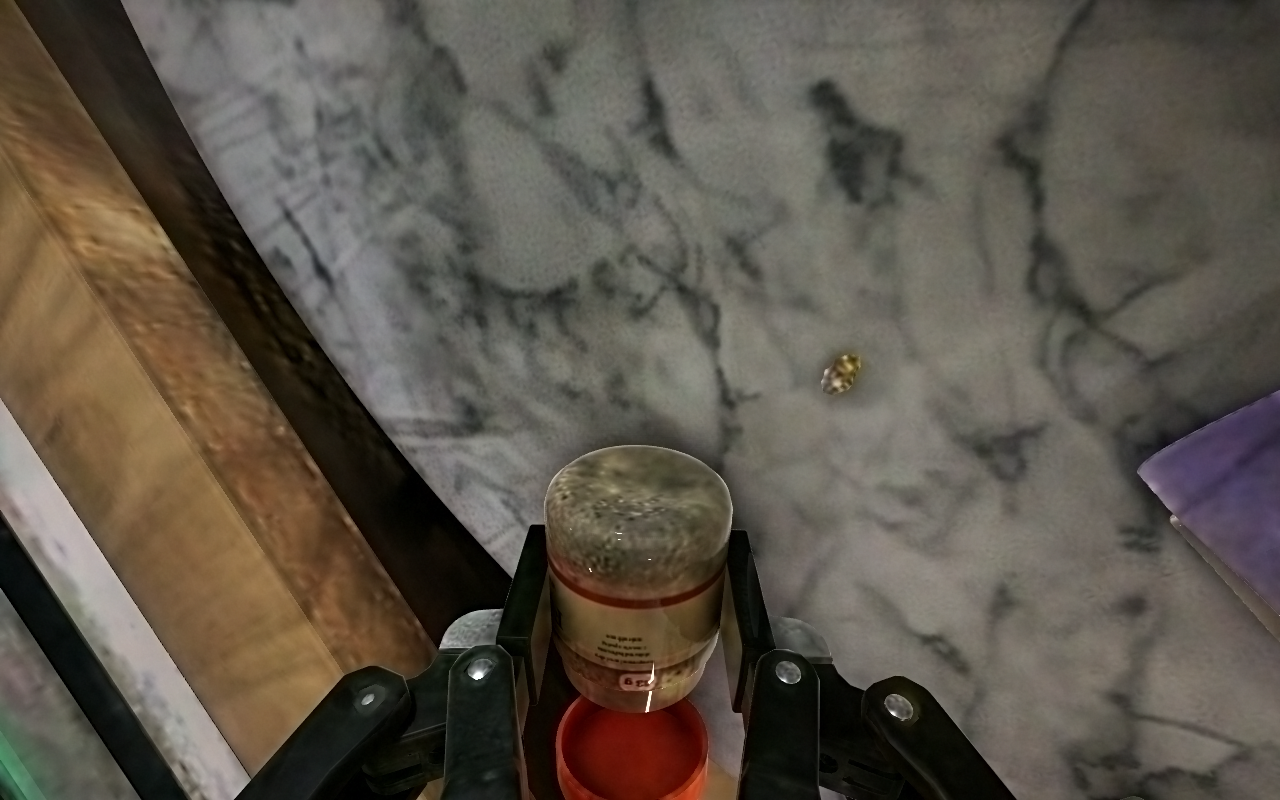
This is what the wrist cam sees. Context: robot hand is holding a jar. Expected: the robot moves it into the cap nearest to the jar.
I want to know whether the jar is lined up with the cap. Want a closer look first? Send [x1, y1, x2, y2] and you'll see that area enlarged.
[350, 250, 900, 800]
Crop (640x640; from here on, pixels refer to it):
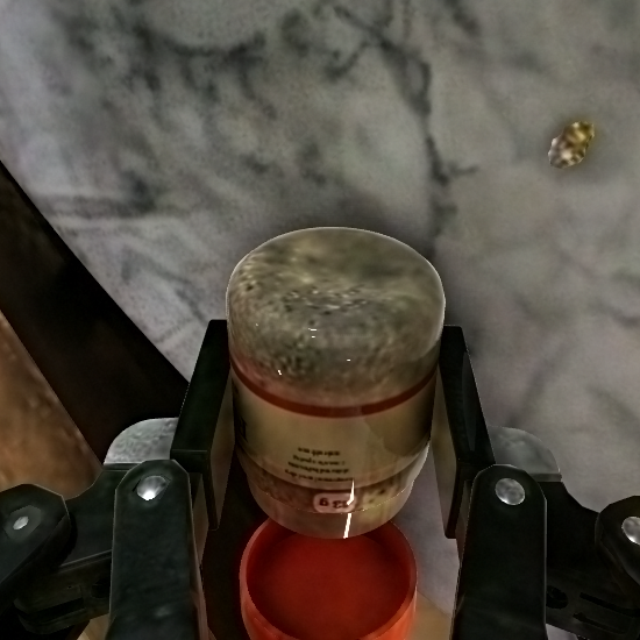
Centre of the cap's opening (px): (328, 563)
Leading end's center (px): (330, 462)
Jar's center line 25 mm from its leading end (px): (333, 378)
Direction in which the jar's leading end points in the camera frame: [-0.03, 0.92, 0.39]
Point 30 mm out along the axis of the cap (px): (329, 460)
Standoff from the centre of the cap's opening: 27.5 mm
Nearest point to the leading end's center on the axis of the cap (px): (329, 469)
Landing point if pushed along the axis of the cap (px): (330, 555)
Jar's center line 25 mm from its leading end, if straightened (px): (331, 369)
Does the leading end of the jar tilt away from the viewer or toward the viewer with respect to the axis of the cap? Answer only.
Away
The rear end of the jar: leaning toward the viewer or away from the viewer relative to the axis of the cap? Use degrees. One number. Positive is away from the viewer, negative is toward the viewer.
-7
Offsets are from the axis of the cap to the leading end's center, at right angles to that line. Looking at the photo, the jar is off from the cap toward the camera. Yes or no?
No
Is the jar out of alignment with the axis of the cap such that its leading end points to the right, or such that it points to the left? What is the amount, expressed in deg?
Left, 1°
